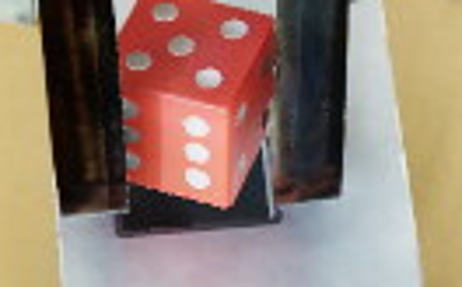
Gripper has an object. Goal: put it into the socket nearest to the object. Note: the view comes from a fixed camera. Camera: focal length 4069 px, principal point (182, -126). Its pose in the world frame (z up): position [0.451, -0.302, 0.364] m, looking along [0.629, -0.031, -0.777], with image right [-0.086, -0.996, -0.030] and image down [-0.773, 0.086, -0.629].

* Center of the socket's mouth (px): (192, 162)
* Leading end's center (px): (188, 145)
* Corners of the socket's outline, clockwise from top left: (111, 108), (260, 95), (275, 218), (122, 231)
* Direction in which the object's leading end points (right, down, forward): [0.01, 0.74, 0.67]
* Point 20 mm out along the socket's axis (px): (186, 44)
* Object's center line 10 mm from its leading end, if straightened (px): (185, 86)
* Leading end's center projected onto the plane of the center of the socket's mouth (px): (188, 162)
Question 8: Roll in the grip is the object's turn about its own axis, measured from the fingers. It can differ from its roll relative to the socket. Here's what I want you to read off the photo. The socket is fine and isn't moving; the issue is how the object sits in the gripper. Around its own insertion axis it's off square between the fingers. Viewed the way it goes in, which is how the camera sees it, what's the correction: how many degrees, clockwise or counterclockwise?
26 degrees counterclockwise
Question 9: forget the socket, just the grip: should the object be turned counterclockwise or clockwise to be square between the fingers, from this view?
counterclockwise
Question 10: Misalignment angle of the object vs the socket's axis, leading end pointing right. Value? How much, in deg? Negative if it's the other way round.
-1
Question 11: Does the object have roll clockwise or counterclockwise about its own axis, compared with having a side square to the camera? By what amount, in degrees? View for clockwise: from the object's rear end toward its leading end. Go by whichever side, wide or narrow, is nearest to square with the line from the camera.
21° clockwise
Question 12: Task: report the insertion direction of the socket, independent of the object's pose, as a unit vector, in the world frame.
[0.00, 0.00, -1.00]
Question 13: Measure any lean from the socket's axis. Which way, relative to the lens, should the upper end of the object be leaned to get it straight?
Toward the lens
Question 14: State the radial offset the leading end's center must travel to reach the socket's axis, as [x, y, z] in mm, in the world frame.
[0.0, -0.3, 0.0]
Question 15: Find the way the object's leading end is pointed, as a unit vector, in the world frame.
[-0.15, 0.03, -0.99]
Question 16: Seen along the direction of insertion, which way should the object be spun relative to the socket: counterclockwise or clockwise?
It should be spun counterclockwise.
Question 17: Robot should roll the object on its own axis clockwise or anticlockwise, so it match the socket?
anticlockwise
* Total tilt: 9°
